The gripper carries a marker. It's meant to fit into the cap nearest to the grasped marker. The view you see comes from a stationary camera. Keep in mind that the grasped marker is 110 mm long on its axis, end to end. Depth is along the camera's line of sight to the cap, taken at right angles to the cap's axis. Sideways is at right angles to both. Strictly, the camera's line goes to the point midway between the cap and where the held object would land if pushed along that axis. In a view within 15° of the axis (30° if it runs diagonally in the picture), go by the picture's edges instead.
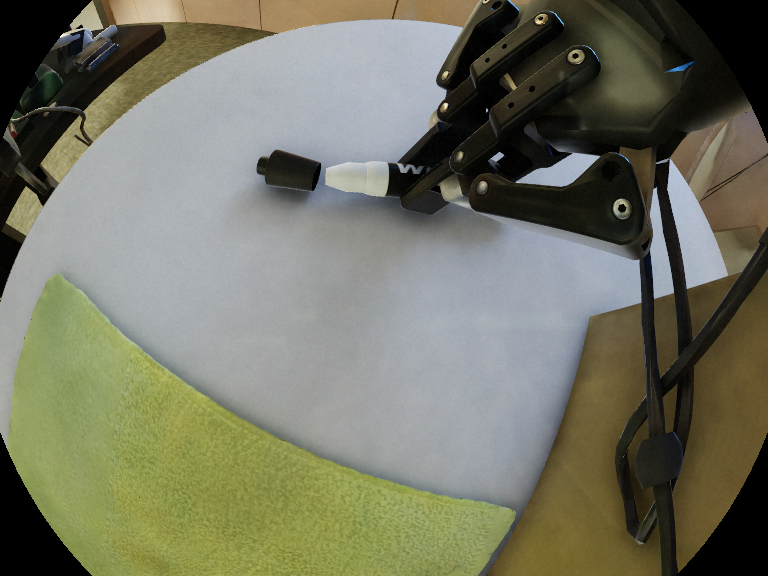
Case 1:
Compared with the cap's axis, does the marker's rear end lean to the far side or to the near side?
Far side

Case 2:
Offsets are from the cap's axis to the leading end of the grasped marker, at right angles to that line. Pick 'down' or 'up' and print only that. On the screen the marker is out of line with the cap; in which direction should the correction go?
down

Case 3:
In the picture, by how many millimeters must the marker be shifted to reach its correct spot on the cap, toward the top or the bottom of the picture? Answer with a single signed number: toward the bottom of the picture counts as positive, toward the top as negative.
+1 mm

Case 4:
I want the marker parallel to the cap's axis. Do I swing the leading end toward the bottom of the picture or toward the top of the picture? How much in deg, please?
Up, 13 degrees

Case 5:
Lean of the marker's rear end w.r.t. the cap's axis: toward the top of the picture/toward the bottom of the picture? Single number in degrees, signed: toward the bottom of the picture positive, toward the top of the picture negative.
-13

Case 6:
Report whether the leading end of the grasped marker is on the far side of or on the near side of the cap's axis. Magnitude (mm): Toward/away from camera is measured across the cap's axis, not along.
Unclear from this view: probably between 8 mm to the near side and 4 mm to the far side. I'd look again from closer, or from another side.

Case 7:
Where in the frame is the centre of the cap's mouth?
[315, 176]

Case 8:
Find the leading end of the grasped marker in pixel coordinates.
[325, 176]

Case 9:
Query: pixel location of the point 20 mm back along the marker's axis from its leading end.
[367, 178]

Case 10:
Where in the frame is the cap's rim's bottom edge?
[312, 191]

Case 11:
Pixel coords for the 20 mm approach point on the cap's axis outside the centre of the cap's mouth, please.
[355, 186]

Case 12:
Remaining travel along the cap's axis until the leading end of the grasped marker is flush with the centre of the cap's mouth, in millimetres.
5 mm

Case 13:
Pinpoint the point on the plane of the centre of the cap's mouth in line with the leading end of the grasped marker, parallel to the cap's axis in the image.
[315, 173]

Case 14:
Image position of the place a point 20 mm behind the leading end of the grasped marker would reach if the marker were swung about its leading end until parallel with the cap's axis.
[366, 187]
